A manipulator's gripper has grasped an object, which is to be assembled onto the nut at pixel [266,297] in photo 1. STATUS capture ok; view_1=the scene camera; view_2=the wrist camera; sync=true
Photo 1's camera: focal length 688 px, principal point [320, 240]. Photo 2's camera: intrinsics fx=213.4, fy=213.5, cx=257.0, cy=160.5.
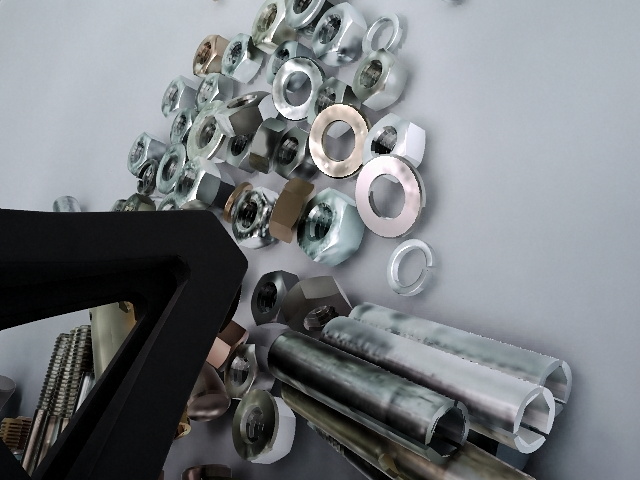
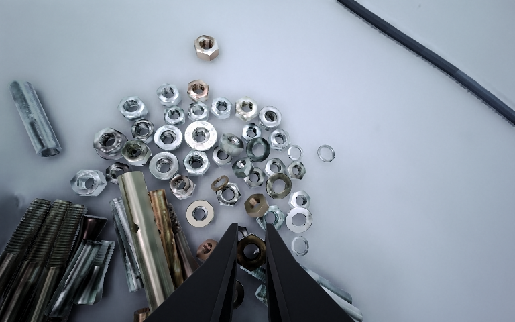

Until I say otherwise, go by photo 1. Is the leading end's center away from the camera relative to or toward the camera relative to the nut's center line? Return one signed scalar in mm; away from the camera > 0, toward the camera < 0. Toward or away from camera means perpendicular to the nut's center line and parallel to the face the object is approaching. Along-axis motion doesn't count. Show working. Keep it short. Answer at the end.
Leading end at [224, 294], nut at [266, 297]
Gap along the axis ≈ 15.9 mm
Pushed straight on, it lands at [282, 311]
Its miss has a component of 18.9 px toward the camera
Scale that way ≈ 2.59 px/mm
Offset = 18.9 / 2.59 = 7.3 mm
Final answer: -7.3
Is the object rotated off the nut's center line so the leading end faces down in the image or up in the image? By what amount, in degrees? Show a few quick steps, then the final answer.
Leading end at [224, 294]
10 mm back along its center line: [181, 286]
If it were straight, that would be at [184, 283]
The difference has a component of 3.4 px down in the image
At about 4.98 px/mm, that's 3.4 / 4.98 = 0.7 mm
Its rear end leans asin(0.7 / 10) = 4° that way, so its leading end points up in the image
Final answer: Up, 4°
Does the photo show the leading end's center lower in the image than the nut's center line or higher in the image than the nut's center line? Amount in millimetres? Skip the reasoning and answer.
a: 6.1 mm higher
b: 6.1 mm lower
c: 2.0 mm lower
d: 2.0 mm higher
c
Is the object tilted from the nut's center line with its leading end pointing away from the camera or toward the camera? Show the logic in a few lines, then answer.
Leading end at [224, 294]
10 mm back along its center line: [181, 286]
If it were straight, that would be at [184, 283]
The difference has a component of 2.4 px away from the camera
At about 2.41 px/mm, that's 2.4 / 2.41 = 1.0 mm
Its rear end leans asin(1.0 / 10) = 6° that way, so its leading end points toward the camera
Final answer: Toward
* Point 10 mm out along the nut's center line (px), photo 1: [232, 287]
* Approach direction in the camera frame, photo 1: [0.73, 0.28, 0.62]
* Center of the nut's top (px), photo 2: [238, 237]
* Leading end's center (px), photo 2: [251, 250]
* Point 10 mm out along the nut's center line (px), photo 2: [239, 238]
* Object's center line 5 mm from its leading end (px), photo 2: [251, 251]
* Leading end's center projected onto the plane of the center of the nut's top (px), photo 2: [247, 246]
